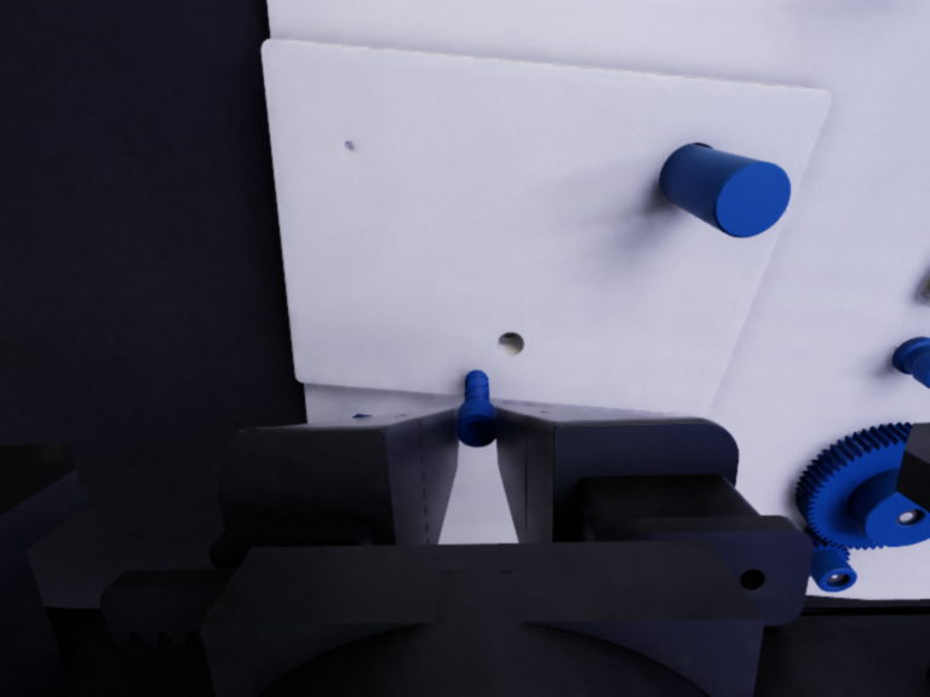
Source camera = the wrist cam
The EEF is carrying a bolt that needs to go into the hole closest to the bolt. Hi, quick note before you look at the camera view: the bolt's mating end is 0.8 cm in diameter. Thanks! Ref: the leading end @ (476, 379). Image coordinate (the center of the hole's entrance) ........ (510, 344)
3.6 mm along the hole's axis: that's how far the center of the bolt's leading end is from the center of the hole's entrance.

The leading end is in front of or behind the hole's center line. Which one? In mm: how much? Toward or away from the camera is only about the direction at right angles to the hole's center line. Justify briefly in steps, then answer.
Leading end at (476, 379), hole at (510, 344)
Gap along the axis ≈ 3.6 mm
Pushed straight in, it lands at (476, 374)
Its miss has a component of 28.3 px away from the viewer
Scale that way ≈ 2.51 px/mm
Offset = 28.3 / 2.51 = 11.3 mm
Final answer: 11.3 mm behind
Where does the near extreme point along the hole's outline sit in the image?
(510, 332)
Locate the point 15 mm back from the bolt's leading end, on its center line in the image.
(476, 404)
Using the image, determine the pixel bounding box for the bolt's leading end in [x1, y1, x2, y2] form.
[465, 369, 488, 389]
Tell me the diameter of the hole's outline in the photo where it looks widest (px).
27
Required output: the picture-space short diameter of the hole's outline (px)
23
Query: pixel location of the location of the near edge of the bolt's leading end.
(476, 369)
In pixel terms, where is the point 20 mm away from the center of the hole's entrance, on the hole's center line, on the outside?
(514, 375)
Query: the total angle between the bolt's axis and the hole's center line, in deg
1
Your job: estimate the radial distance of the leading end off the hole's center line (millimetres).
16.5
